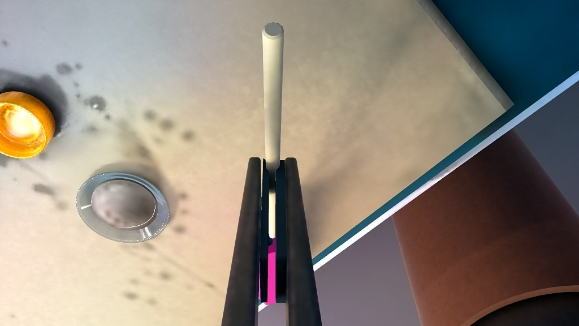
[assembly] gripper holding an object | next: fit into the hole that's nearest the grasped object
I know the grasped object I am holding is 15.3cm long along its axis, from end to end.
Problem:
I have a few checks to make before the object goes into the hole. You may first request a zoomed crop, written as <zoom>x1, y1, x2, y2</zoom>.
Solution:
<zoom>220, 170, 320, 270</zoom>
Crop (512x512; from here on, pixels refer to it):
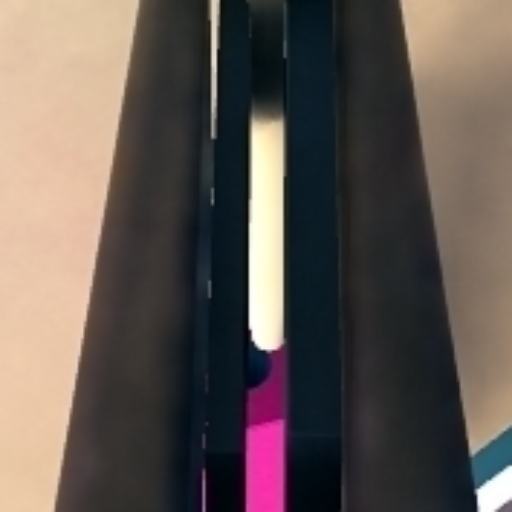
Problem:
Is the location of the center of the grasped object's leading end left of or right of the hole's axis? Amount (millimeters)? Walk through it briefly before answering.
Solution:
Leading end at (269, 335), hole at (242, 365)
Gap along the axis ≈ 9.1 mm
Pushed straight in, it lands at (270, 383)
Its miss has a component of 27.6 px right
Scale that way ≈ 10.17 px/mm
Offset = 27.6 / 10.17 = 2.7 mm
Answer: 2.7 mm right
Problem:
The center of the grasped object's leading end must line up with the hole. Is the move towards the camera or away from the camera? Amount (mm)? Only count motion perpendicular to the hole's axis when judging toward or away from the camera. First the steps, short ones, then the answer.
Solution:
Leading end at (269, 335), hole at (242, 365)
Gap along the axis ≈ 9.1 mm
Pushed straight in, it lands at (270, 383)
Its miss has a component of 19.7 px towards the camera
Scale that way ≈ 8.9 px/mm
Offset = 19.7 / 8.9 = 2.2 mm
Answer: 2.2 mm away
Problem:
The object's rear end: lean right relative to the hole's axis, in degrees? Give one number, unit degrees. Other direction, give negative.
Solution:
0
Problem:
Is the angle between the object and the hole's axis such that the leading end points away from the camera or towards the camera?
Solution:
Away
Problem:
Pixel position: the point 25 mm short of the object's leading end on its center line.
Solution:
(269, 255)
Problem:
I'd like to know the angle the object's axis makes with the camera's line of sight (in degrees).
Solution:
16
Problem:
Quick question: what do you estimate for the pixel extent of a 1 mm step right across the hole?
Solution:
10.1
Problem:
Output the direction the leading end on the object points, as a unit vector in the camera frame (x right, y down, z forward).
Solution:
[-0.03, 0.41, 0.91]
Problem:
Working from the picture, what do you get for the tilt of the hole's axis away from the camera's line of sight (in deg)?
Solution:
30
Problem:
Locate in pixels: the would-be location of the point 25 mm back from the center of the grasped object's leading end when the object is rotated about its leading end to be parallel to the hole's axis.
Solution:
(264, 187)
